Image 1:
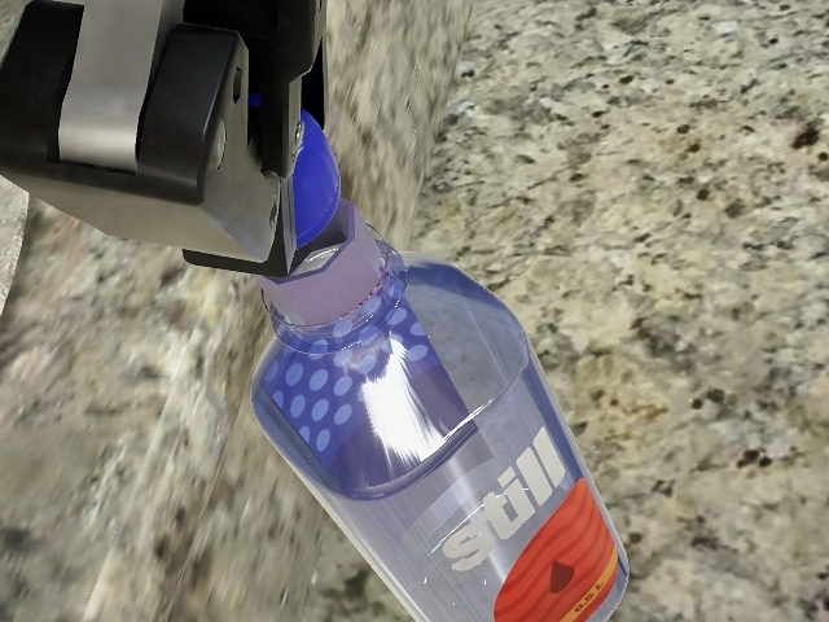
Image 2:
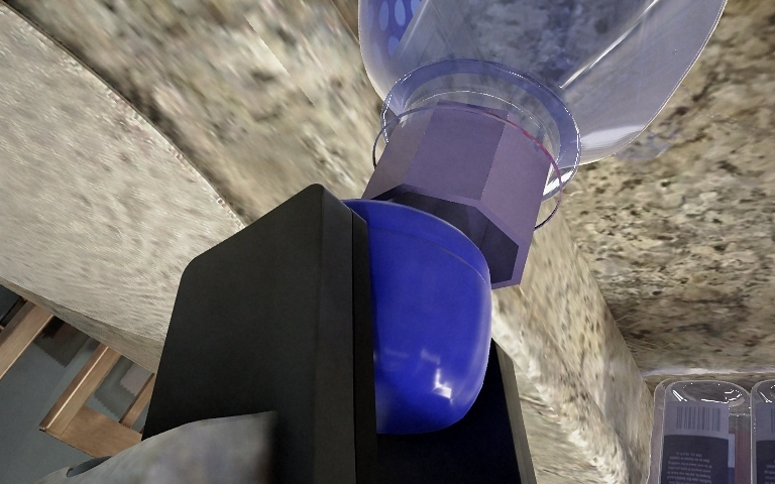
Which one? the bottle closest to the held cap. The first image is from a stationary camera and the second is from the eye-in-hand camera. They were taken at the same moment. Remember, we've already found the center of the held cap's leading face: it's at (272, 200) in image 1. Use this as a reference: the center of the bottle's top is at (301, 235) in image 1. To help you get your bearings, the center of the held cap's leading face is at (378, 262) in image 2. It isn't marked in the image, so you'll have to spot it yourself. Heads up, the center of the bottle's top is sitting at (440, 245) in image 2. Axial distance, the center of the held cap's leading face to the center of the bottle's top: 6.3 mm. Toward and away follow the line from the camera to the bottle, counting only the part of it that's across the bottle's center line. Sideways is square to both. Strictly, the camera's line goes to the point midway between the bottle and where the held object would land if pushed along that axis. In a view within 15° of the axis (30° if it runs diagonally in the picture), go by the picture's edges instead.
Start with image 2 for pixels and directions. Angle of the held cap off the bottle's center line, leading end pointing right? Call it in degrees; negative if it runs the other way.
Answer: -11
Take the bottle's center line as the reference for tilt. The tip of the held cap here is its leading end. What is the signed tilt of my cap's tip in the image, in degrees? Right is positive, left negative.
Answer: -11°
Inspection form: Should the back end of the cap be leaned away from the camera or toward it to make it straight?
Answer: The back end should be leaned 3° away from the camera.
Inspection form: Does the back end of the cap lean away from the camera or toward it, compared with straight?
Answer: The back end leans 3° toward the camera.
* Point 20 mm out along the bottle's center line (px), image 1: (261, 172)
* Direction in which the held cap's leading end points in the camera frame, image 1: [0.18, 0.50, 0.84]
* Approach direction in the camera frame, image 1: [0.33, 0.59, 0.74]
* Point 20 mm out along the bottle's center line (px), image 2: (395, 370)
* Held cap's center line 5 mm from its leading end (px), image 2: (373, 293)
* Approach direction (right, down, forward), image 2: [0.33, -0.80, 0.51]
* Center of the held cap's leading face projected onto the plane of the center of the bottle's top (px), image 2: (393, 227)
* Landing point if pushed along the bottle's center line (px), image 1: (284, 219)
